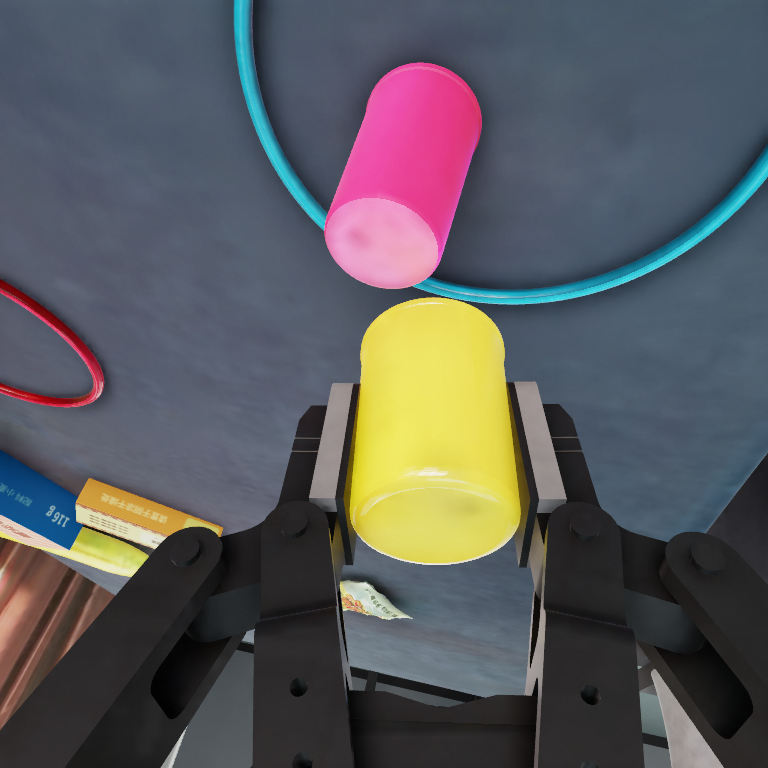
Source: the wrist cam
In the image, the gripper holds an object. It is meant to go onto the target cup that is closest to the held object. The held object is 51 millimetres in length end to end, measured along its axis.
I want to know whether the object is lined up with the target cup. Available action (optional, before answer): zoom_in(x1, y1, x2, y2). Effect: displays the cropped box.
zoom_in(280, 50, 750, 520)
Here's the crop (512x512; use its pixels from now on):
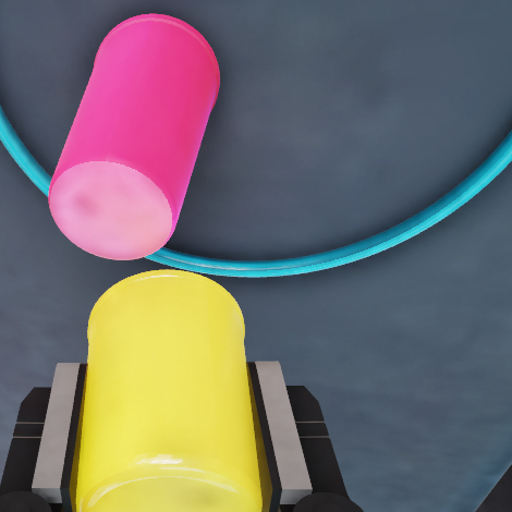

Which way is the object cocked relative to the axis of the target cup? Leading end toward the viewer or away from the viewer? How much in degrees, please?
Away, 11 deg

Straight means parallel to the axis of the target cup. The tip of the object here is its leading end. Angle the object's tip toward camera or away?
toward

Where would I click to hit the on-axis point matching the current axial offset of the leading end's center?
(102, 236)

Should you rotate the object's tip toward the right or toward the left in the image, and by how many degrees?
Toward the right, 8°

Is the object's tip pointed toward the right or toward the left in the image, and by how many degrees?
Toward the left, 8°

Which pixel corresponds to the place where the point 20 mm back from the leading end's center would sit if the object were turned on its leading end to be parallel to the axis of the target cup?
(149, 400)

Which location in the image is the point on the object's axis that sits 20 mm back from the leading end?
(166, 393)

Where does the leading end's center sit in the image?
(165, 331)

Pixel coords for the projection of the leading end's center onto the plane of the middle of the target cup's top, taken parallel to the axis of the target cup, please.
(169, 312)

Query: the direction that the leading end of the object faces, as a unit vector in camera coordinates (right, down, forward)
[0.05, -0.71, 0.70]

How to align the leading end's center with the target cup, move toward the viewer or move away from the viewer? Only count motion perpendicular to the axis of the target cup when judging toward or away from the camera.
Toward

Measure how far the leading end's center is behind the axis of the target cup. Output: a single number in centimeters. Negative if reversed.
2.50

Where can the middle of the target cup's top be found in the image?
(109, 216)

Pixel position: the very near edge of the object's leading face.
(183, 270)
